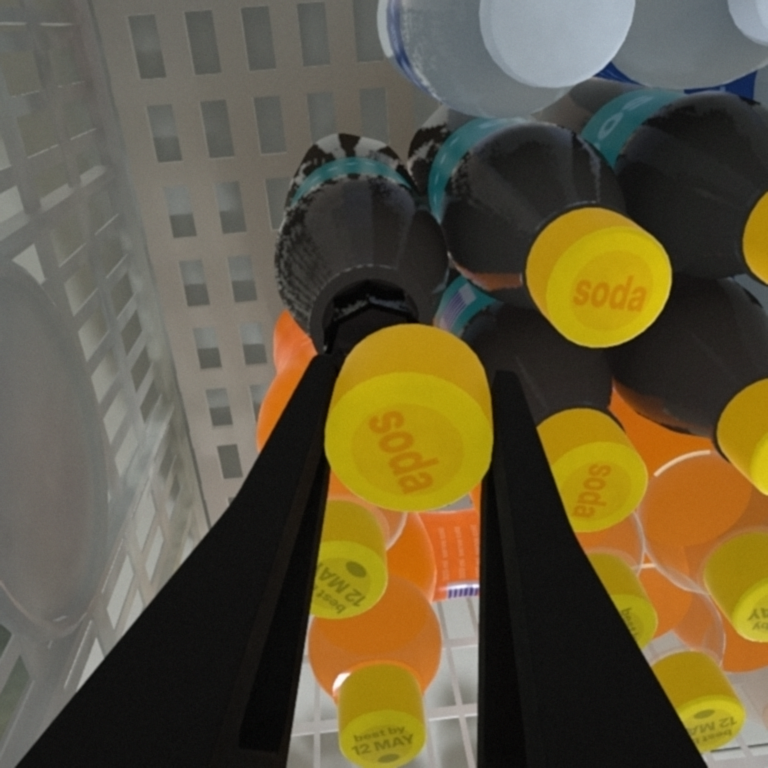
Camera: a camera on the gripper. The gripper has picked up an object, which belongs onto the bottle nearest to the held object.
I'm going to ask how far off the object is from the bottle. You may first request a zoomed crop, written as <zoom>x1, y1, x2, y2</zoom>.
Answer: <zoom>220, 210, 560, 550</zoom>
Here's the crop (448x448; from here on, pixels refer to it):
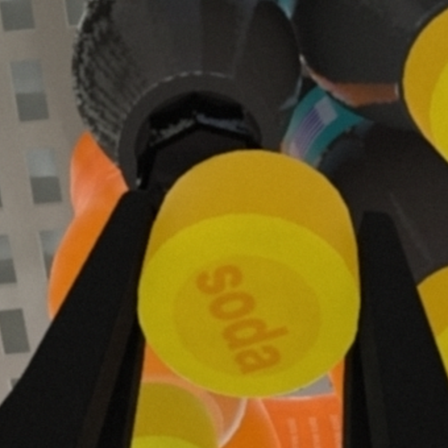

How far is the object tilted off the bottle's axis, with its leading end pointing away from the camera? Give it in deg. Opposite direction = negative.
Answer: -1

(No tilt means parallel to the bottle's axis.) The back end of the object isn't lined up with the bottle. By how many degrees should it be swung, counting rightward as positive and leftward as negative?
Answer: +9°

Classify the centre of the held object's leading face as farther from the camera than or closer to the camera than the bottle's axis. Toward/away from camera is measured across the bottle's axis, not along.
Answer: closer

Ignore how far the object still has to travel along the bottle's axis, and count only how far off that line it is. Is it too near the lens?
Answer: Yes

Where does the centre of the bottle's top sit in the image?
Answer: (205, 186)

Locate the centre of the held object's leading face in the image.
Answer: (253, 239)

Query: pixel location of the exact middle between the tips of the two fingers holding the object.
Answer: (255, 222)

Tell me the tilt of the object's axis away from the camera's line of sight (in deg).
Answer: 30

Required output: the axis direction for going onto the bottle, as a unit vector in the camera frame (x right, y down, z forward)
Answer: [-0.08, -0.45, 0.89]

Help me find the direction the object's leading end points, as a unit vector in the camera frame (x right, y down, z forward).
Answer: [0.08, -0.49, 0.87]

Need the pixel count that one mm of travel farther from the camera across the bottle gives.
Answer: 5.4

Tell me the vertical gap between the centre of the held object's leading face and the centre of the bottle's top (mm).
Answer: 28.3

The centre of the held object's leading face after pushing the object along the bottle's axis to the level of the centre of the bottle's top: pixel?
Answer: (234, 162)

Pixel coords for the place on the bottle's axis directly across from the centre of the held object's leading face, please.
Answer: (218, 267)

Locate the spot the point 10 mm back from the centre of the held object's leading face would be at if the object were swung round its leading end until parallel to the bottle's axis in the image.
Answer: (262, 275)
